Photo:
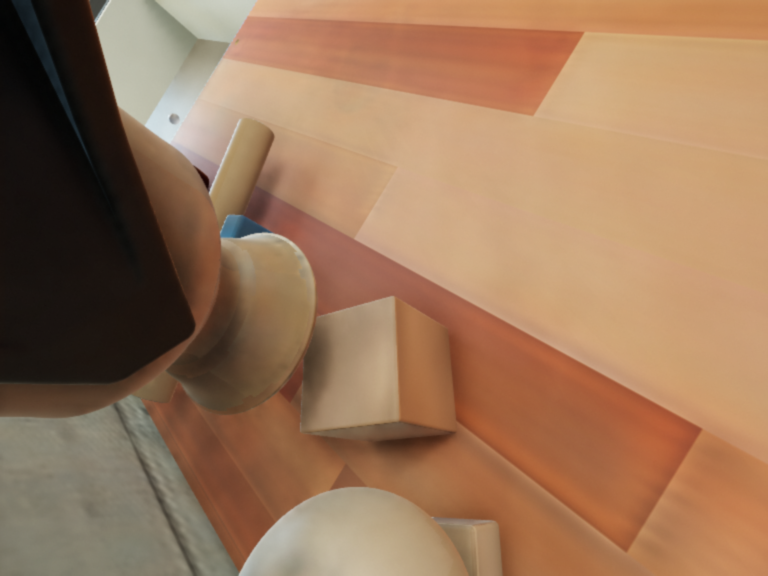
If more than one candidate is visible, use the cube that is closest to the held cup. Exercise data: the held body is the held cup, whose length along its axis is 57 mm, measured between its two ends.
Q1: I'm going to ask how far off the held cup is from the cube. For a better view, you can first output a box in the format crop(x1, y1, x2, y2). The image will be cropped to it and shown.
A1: crop(120, 140, 490, 510)
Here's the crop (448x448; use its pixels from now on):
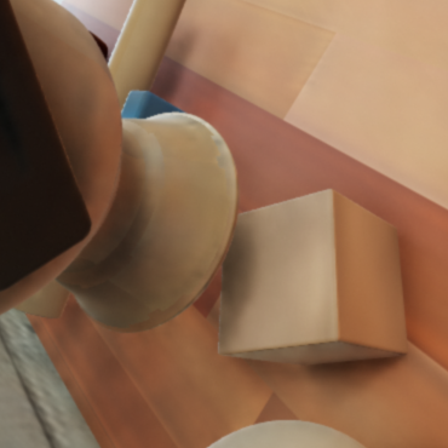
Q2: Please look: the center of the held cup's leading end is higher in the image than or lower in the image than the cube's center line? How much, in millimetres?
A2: 1.9 mm higher
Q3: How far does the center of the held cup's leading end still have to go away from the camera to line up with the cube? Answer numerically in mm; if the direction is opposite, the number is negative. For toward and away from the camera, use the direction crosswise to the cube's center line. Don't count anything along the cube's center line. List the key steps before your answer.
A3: Leading end at [153, 219], cube at [274, 271]
Gap along the axis ≈ 19.9 mm
Pushed straight on, it lands at [225, 244]
Its miss has a component of 54.9 px farther from the camera
Scale that way ≈ 3.58 px/mm
Offset = 54.9 / 3.58 = 15.3 mm
Answer: -15.3
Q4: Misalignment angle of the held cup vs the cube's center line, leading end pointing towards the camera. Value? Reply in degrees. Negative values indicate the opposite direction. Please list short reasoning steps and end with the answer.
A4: If it were straight, the held cup would be seen about 53° from end-on
It's seen about 48° from end-on
Its tail end leans 53 - 48 = 5° closer to the camera, so its leading end points farther from the camera
Answer: -5
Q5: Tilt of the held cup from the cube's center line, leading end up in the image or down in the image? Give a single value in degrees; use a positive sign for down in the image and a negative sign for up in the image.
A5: 0
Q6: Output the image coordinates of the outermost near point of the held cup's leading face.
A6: [234, 246]
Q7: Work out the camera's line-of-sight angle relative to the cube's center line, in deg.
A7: 40
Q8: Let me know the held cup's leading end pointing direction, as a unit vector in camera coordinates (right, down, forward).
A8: [0.47, 0.31, 0.82]
